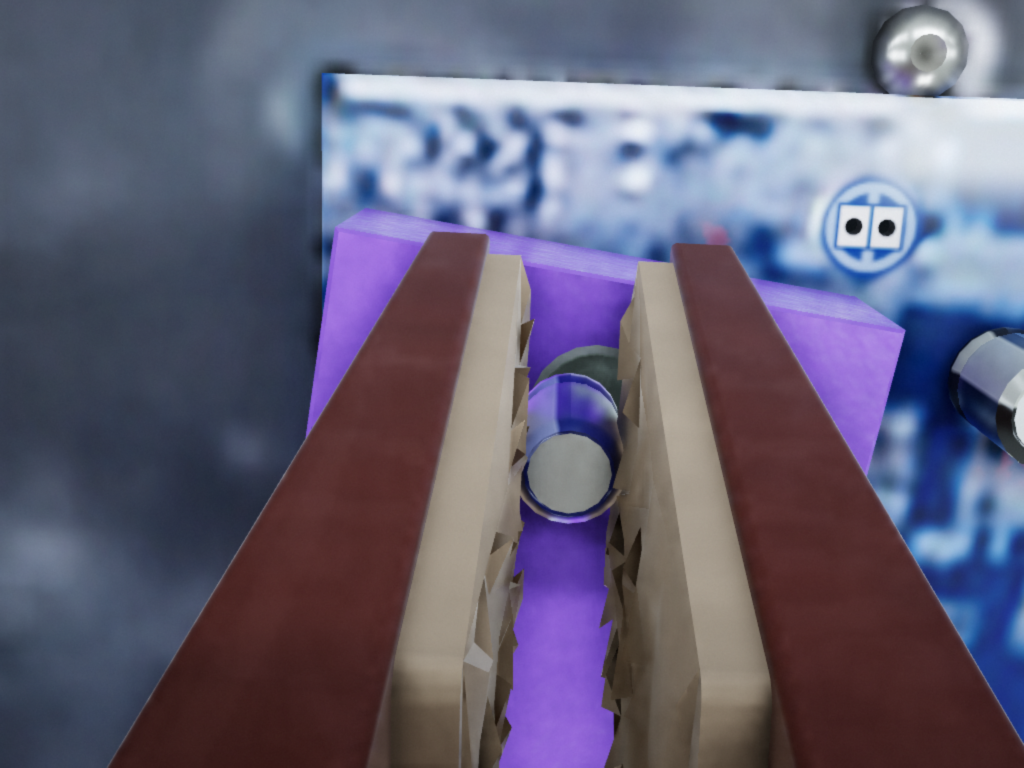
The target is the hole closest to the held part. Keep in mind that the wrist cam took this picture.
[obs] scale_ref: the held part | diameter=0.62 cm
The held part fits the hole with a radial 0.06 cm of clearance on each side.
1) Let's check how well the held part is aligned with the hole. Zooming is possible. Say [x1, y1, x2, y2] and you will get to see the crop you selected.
[390, 230, 710, 550]
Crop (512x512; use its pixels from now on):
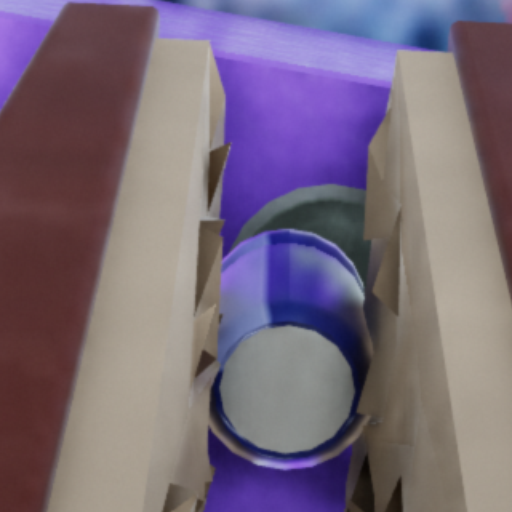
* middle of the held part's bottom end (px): (286, 301)
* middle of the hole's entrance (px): (328, 287)
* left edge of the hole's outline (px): (236, 295)
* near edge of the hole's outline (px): (319, 197)
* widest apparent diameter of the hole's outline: 183 px
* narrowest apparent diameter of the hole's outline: 174 px
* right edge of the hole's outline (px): (420, 278)
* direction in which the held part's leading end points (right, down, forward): [0.05, -0.25, 0.97]
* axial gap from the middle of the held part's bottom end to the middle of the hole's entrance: 1.3 mm
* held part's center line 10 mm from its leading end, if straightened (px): (290, 378)

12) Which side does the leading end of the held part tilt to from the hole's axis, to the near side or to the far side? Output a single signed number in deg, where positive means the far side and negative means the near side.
-1

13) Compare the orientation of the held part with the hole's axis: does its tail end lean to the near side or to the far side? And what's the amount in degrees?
far side, 1°

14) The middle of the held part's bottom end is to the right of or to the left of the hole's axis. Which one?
left

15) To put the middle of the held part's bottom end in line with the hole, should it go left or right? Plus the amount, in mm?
right, 1.7 mm

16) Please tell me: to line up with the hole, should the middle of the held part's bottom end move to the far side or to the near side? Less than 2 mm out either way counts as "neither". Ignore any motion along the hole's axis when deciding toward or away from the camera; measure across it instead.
neither
